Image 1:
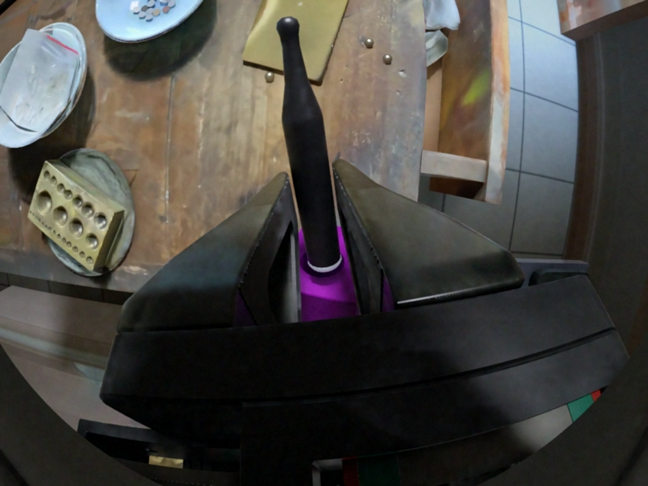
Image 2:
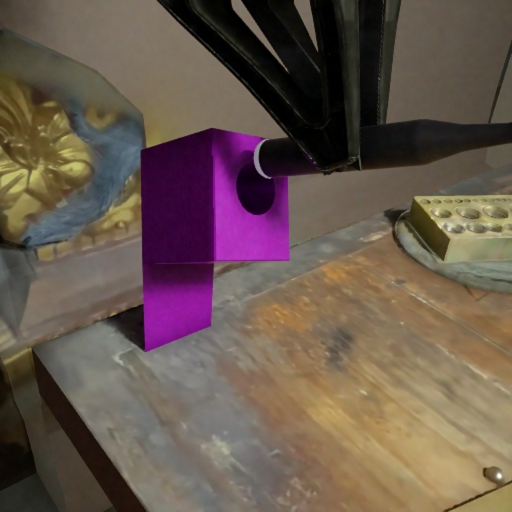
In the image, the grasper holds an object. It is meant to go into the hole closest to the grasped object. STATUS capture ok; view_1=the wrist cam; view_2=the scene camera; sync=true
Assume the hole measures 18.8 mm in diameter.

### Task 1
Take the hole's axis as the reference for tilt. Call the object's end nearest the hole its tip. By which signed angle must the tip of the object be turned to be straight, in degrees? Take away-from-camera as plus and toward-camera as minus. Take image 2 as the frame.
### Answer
+6.1°

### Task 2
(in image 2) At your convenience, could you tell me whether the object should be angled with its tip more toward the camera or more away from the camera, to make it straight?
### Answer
Away

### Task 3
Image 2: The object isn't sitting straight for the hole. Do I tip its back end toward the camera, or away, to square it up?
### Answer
Toward

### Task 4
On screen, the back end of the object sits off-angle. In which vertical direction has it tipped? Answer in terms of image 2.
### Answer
Down

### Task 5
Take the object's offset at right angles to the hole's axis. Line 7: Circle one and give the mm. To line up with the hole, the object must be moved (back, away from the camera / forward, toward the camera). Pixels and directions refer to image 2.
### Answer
Back, away from the camera, 1.9 mm

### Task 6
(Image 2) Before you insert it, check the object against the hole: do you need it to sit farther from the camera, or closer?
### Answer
Farther

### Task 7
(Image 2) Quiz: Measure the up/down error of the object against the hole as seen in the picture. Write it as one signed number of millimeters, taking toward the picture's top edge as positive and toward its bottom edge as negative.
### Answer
+9.5 mm

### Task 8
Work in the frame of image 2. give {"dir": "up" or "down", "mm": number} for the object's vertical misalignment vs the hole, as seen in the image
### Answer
{"dir": "up", "mm": 9.5}

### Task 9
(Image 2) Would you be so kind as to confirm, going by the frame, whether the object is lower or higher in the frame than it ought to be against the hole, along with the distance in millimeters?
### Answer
Higher, 9.5 mm
